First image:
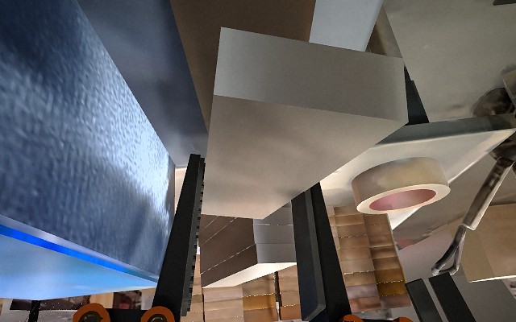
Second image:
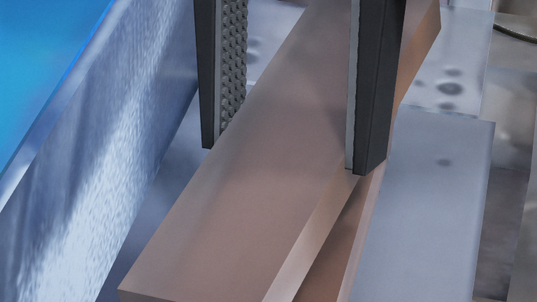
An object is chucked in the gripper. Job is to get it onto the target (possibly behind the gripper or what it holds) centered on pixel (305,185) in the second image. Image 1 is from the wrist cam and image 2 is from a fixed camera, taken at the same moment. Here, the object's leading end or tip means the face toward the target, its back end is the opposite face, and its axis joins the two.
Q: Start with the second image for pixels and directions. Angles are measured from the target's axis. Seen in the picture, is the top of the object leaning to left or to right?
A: left
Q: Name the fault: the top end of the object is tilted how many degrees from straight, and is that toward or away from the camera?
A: 6.0 degrees toward the camera
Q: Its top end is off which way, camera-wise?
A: Toward the camera.
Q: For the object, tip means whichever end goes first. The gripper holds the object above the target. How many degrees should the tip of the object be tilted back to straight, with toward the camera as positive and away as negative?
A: +6.0°
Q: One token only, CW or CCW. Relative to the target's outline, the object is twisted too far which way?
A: CW
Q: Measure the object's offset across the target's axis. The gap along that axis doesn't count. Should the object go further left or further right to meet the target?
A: right
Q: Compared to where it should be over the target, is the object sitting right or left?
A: left
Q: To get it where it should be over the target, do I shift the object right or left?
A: right
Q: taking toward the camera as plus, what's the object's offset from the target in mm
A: +11.8 mm
